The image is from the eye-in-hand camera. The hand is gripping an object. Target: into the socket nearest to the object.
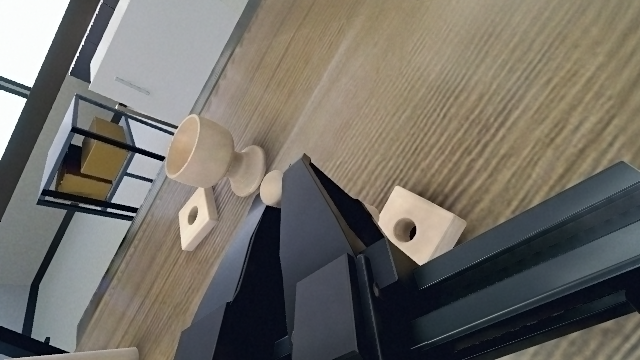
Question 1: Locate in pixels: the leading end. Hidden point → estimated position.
[368, 217]

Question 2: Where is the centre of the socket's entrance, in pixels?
[404, 229]

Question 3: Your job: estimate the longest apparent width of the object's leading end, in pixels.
24 px

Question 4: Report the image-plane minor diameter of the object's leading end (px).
21 px

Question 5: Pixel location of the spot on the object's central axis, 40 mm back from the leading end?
[296, 194]

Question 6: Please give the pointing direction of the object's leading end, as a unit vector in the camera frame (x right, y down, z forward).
[0.61, 0.25, 0.75]

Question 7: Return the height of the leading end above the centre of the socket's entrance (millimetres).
20 mm

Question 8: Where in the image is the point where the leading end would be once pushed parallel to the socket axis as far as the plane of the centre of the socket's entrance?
[395, 227]

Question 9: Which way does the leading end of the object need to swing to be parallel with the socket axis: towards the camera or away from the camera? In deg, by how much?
towards, 4°

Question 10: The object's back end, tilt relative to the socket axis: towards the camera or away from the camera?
towards

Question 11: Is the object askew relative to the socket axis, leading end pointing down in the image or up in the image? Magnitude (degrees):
up, 1°

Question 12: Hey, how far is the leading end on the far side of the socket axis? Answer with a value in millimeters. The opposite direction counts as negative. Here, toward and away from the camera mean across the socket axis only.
4
